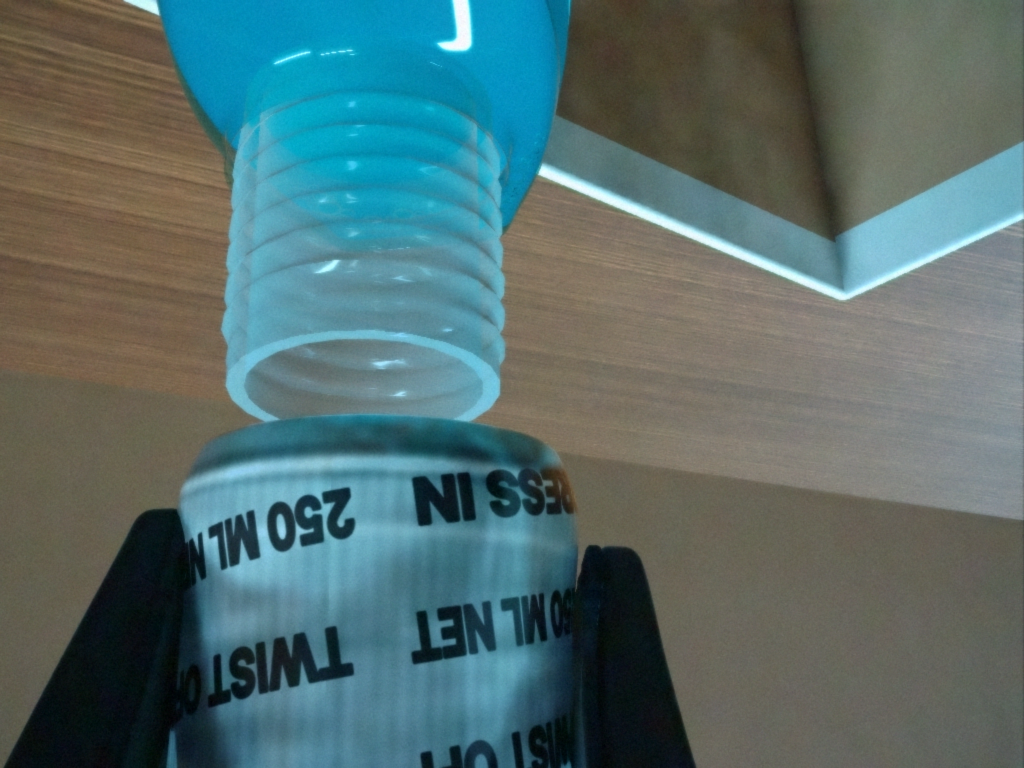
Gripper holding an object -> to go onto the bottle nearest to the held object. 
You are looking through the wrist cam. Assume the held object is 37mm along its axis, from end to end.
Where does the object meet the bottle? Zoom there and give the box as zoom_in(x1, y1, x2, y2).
zoom_in(0, 158, 610, 768)
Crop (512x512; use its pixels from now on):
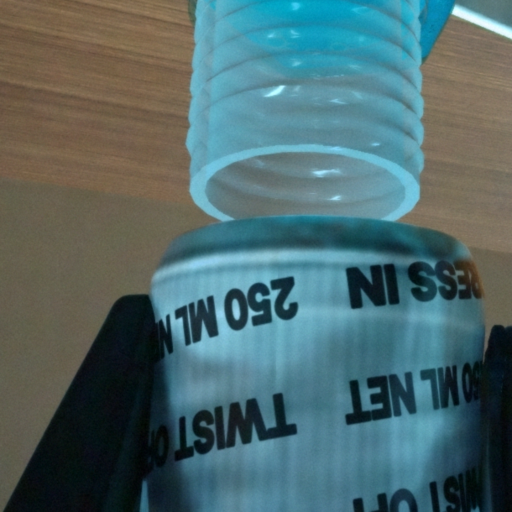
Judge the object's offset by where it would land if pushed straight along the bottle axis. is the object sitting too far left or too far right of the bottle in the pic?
too far right
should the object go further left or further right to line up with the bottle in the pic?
further left
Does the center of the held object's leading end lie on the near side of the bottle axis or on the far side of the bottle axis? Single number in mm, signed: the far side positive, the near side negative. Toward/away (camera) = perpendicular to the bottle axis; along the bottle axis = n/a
0.3
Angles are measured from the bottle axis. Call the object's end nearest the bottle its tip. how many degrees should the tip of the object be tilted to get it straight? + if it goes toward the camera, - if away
-8°
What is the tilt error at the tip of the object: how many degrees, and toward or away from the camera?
8° toward the camera
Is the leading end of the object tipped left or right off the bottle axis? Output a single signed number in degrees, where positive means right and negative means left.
1
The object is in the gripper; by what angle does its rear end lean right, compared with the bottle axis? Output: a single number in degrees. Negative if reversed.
-1
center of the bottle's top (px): [306, 195]
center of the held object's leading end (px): [321, 250]
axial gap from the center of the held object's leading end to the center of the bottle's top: 6.0 mm
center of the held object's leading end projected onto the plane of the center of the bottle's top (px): [321, 196]
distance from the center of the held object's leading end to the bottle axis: 1.6 mm
